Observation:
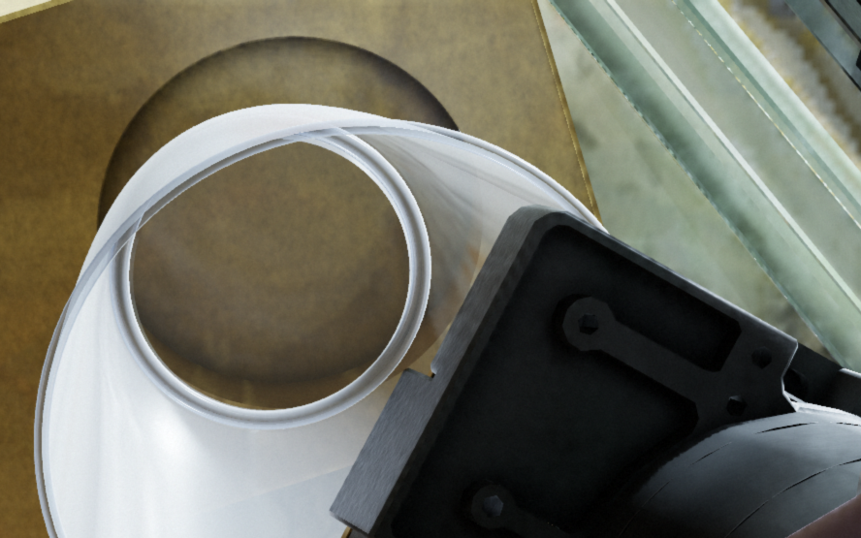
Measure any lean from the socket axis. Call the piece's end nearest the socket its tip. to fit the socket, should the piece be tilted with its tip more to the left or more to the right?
right

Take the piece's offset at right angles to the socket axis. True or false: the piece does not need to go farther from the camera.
True

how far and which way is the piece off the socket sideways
5.0 mm left

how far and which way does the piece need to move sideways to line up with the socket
5.0 mm right

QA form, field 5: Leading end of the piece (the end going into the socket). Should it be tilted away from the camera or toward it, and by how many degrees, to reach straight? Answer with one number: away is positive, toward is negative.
-3°

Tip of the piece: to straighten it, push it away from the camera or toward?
Toward

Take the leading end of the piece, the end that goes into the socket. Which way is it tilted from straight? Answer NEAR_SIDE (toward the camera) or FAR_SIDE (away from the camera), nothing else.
FAR_SIDE
